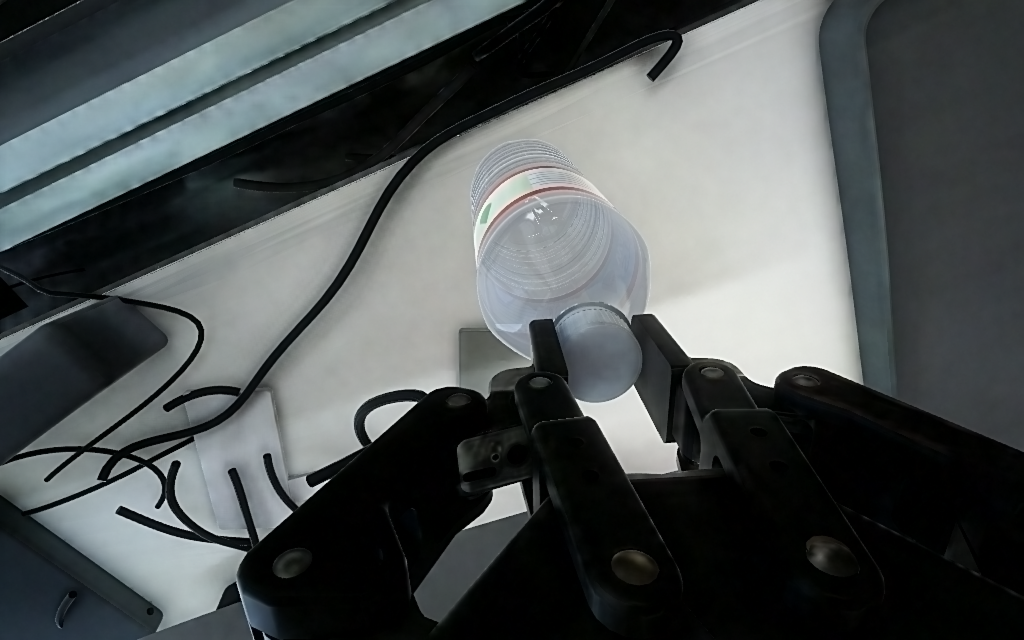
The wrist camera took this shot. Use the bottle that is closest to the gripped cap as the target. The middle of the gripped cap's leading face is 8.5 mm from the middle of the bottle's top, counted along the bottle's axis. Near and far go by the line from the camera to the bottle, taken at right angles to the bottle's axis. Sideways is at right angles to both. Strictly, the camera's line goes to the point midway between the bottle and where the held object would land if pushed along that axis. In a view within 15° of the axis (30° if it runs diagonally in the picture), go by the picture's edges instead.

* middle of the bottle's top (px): (582, 325)
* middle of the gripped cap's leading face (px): (589, 342)
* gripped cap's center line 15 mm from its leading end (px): (598, 363)
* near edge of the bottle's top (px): (569, 294)
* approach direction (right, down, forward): [-0.09, -0.44, 0.89]
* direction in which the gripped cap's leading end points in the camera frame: [-0.04, -0.36, 0.93]
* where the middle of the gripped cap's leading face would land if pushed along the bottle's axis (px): (583, 329)

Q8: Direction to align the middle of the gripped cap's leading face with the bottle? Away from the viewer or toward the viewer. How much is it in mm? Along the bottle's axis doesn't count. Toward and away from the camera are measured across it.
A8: toward, 1.7 mm

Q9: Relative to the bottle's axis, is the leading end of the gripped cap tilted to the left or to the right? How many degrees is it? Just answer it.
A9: right, 0.2°

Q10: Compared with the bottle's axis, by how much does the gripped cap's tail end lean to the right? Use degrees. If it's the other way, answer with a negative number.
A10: -0.2

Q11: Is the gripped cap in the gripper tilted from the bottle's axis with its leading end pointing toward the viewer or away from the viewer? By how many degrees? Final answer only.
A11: away, 5.8°
